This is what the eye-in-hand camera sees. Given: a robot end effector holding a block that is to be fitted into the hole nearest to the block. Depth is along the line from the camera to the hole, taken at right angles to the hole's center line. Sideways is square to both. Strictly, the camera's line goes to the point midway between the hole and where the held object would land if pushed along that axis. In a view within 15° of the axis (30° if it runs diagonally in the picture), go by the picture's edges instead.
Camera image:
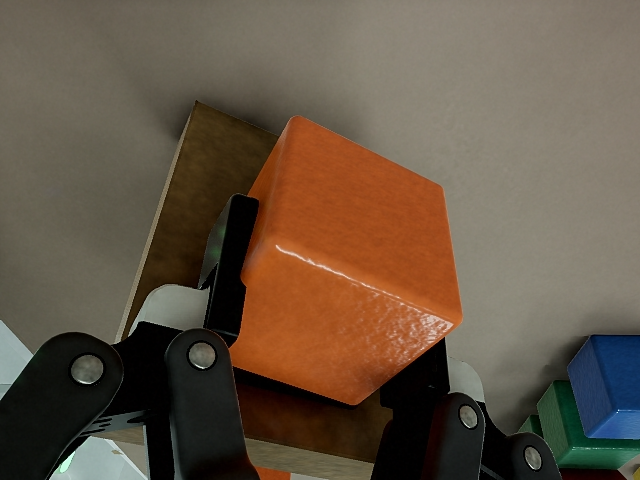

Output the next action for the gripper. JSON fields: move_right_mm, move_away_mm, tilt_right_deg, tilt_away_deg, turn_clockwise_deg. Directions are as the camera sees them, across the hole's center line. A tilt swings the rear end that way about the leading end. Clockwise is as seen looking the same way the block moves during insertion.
{"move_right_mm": 0.5, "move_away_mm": 2.6, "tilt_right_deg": 3, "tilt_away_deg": -4, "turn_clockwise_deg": -5}
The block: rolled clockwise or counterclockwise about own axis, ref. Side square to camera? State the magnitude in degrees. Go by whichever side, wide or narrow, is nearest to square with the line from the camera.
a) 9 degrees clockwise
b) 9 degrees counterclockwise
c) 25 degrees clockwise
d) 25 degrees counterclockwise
d
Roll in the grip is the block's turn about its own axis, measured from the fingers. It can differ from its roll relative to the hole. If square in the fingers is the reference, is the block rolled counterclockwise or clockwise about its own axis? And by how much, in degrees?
clockwise, 6 degrees
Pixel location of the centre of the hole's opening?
x=288, y=314
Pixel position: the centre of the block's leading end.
x=288, y=311
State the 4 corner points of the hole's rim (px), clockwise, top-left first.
x=224, y=224, x=358, y=271, x=358, y=411, x=193, y=372
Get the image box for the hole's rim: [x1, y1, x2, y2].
[193, 224, 358, 411]
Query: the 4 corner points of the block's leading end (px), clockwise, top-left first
x=229, y=226, x=359, y=279, x=355, y=409, x=191, y=355
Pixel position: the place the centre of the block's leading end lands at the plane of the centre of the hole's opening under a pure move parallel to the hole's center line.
x=282, y=317
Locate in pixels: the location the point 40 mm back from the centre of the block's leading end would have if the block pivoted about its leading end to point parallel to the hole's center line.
x=357, y=241
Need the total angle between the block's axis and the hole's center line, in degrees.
5 degrees
